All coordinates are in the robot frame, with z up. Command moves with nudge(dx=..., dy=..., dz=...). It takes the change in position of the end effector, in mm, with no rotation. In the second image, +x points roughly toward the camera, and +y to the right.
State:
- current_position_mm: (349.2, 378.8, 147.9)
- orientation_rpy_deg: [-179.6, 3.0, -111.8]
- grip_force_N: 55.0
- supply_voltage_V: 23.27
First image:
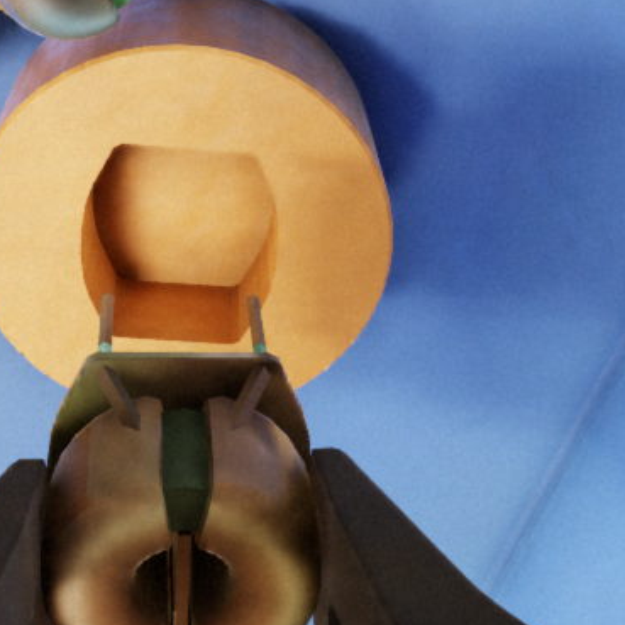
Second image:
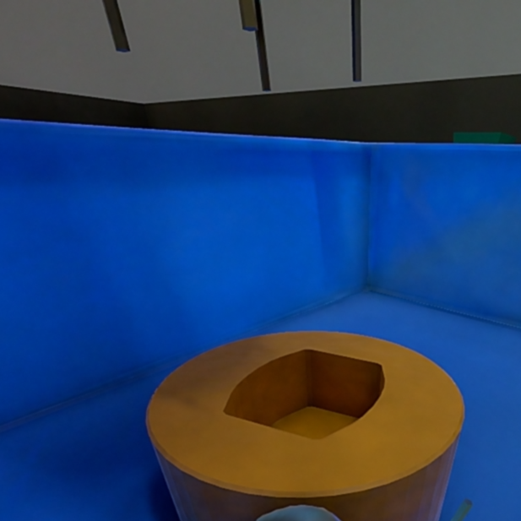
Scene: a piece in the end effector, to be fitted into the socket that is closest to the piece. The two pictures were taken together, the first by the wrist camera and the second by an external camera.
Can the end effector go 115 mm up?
nudge(dx=0.0, dy=0.0, dz=115.0)

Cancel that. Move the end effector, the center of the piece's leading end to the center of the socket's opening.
nudge(dx=-6.5, dy=4.4, dz=-49.0)
